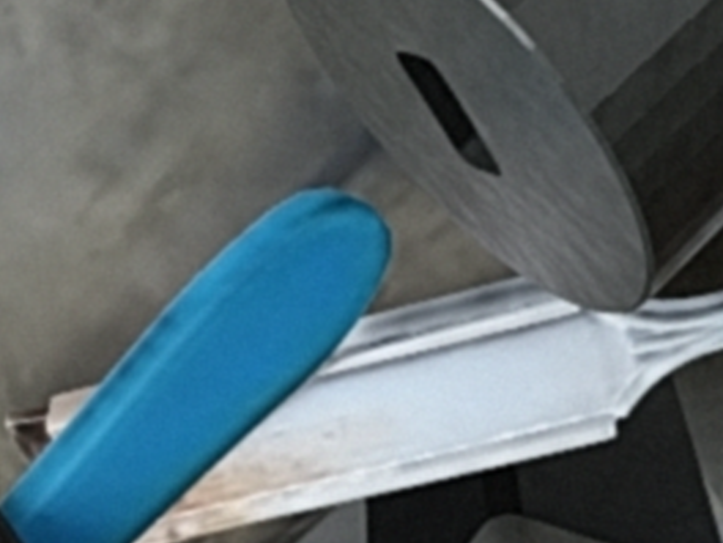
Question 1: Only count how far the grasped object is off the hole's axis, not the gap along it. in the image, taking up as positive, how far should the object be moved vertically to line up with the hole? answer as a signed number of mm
+2 mm
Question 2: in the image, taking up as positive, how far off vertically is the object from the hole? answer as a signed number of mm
-2 mm
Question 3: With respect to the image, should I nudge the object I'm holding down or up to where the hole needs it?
up
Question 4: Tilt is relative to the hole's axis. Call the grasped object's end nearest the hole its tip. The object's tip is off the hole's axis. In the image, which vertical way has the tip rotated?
Up
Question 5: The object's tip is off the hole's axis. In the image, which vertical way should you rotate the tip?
Down
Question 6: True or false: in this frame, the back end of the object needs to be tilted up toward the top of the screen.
True
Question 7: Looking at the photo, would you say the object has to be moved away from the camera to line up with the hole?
No
